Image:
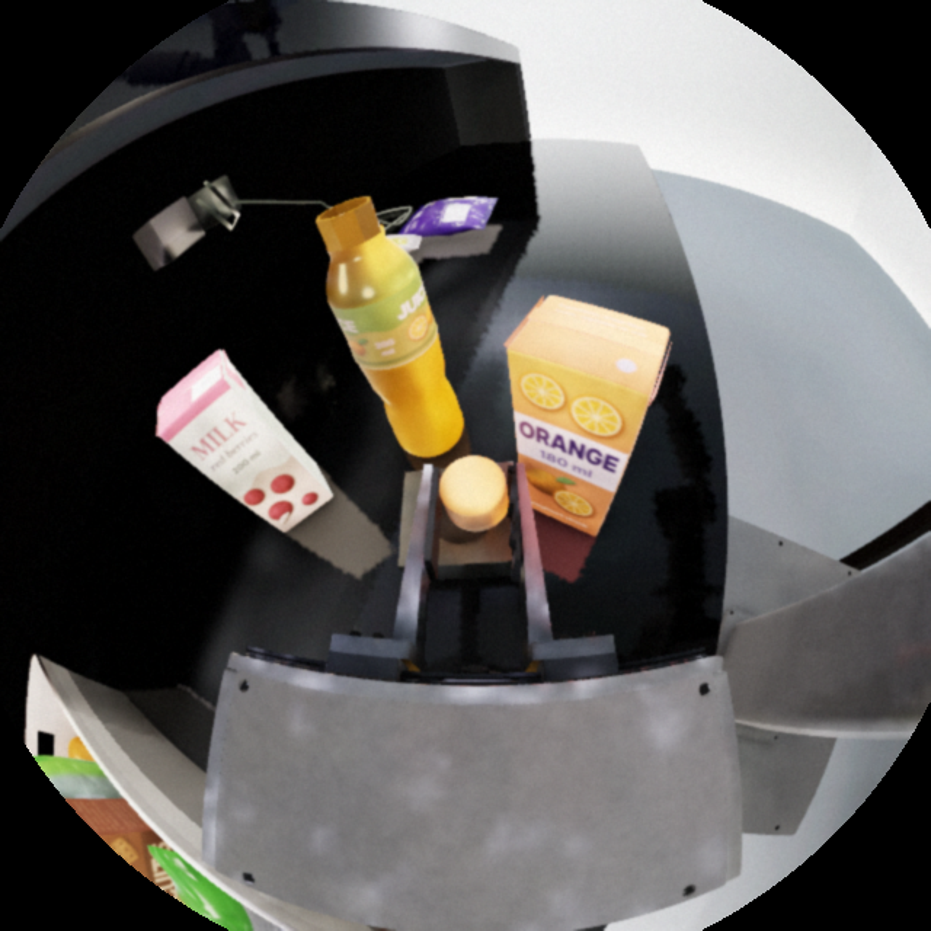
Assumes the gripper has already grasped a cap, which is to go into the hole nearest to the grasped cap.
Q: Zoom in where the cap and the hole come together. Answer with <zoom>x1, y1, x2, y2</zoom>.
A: <zoom>390, 430, 560, 600</zoom>
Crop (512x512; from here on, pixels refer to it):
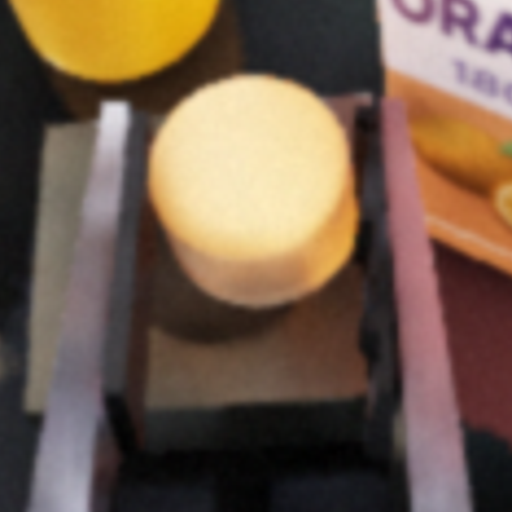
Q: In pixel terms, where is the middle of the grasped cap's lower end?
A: x=262, y=213
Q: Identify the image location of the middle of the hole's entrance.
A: x=215, y=250
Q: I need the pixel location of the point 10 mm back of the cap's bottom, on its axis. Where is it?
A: x=254, y=188
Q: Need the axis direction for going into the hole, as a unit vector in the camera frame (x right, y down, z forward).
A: [0.17, 0.52, 0.84]
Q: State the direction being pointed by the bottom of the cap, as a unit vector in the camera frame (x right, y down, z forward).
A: [0.16, 0.47, 0.87]
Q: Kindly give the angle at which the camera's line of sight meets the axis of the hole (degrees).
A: 26
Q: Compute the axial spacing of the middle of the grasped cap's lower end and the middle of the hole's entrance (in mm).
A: 12
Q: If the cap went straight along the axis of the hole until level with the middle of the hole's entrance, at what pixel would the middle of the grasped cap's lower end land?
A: x=273, y=245
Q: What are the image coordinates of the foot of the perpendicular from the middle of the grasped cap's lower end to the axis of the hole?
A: x=202, y=219
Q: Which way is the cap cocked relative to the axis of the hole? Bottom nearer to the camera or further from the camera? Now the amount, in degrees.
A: 3 degrees further
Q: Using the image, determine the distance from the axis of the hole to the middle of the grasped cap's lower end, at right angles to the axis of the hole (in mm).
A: 10
